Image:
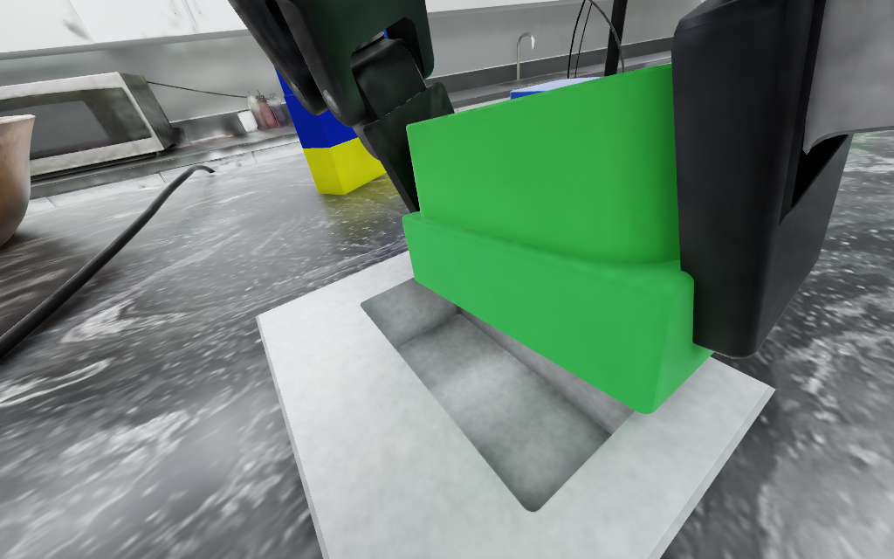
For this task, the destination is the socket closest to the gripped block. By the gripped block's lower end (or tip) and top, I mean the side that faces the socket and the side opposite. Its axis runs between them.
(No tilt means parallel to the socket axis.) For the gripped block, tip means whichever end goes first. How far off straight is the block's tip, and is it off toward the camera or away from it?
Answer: 10°, toward the camera

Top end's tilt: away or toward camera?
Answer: away

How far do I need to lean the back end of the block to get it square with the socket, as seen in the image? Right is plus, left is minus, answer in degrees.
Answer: 2°

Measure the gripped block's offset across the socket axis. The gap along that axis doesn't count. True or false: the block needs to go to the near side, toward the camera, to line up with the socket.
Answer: True

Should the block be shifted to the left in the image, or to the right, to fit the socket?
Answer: It should be shifted to the left.

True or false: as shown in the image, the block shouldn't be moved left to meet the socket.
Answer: False

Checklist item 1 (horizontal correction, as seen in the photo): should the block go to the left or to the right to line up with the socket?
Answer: Left
